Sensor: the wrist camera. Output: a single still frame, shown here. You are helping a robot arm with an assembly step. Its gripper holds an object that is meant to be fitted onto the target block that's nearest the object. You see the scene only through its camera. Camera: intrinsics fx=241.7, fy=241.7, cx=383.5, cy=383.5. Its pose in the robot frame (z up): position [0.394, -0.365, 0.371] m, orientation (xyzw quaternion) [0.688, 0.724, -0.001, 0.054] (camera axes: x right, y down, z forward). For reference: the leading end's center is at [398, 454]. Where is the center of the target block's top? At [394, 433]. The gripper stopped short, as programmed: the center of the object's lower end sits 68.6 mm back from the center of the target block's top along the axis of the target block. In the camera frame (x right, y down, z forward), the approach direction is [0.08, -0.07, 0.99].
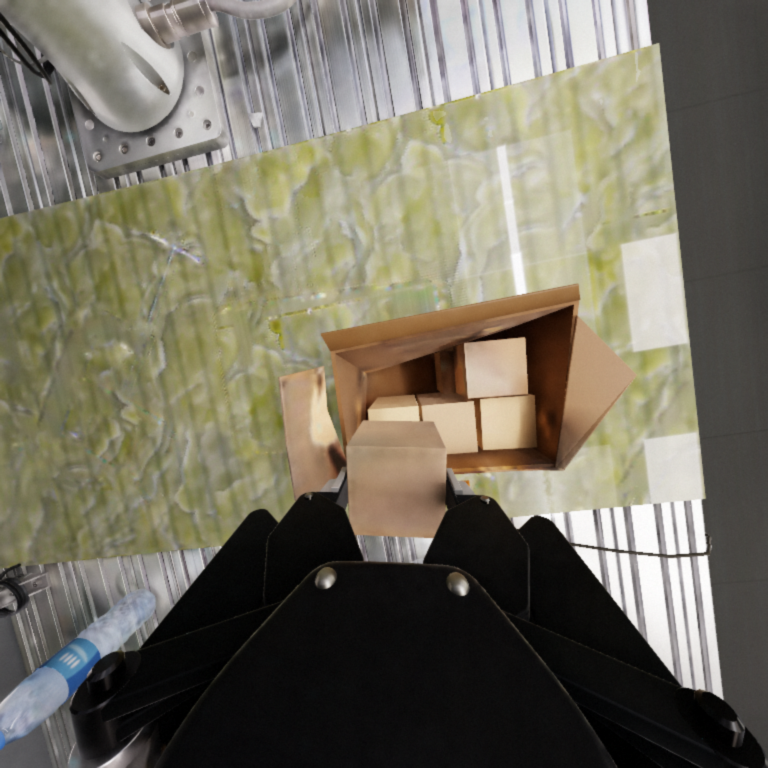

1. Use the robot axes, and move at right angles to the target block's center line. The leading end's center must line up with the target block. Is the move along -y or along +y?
-y

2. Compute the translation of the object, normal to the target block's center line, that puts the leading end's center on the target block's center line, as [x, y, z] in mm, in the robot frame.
[2.1, -5.3, 0.0]

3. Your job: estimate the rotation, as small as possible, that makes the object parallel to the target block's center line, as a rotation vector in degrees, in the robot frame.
[1, -4, 0]

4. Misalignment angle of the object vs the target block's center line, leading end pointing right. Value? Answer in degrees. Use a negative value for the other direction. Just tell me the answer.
-1

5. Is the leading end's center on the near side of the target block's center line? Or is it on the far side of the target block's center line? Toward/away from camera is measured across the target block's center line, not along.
near side

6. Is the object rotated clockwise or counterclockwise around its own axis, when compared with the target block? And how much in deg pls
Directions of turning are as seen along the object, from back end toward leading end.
clockwise, 4 degrees

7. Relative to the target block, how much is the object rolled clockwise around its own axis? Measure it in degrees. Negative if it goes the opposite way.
4

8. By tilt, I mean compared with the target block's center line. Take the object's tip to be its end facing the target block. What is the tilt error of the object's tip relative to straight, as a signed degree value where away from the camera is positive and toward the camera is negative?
-4°

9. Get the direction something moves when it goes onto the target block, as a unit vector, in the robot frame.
[0.00, 0.00, -1.00]

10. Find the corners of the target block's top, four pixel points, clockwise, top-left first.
[367, 409], [418, 406], [422, 456], [371, 459]

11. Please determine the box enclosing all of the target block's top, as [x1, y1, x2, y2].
[367, 406, 422, 459]

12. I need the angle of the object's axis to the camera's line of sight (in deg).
24 degrees

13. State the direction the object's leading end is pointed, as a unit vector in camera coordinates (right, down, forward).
[0.06, -0.14, 0.99]

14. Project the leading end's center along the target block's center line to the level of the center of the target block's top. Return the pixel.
[399, 431]

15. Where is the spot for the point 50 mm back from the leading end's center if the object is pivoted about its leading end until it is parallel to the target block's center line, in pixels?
[396, 483]
